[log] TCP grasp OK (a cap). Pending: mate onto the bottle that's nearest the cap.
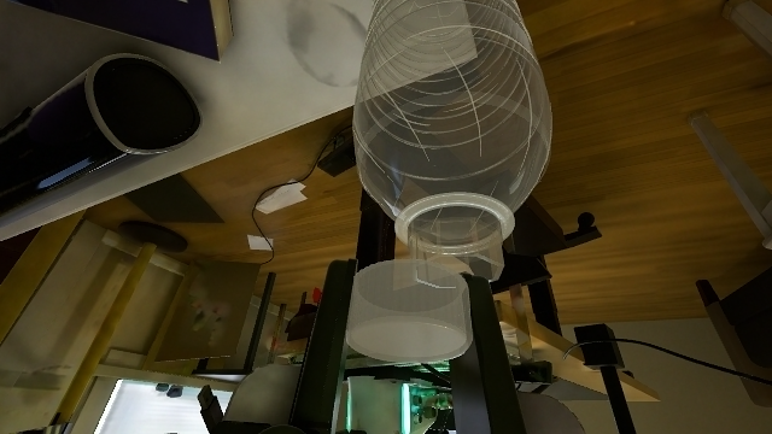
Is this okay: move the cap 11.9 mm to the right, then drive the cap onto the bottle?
Not yet. Swing the cap's rear end 8 degrees away from the viewer, pivoting on its leading end. Then make that move, and guide it straight on.
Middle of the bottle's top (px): (455, 273)
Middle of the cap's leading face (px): (408, 290)
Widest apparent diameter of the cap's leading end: 118 px
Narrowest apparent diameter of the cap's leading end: 56 px
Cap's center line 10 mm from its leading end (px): (408, 329)
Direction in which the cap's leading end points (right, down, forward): [0.05, -0.76, 0.65]
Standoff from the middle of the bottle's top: 4.7 mm
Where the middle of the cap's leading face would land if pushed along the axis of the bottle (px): (408, 272)
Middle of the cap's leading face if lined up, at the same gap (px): (457, 291)
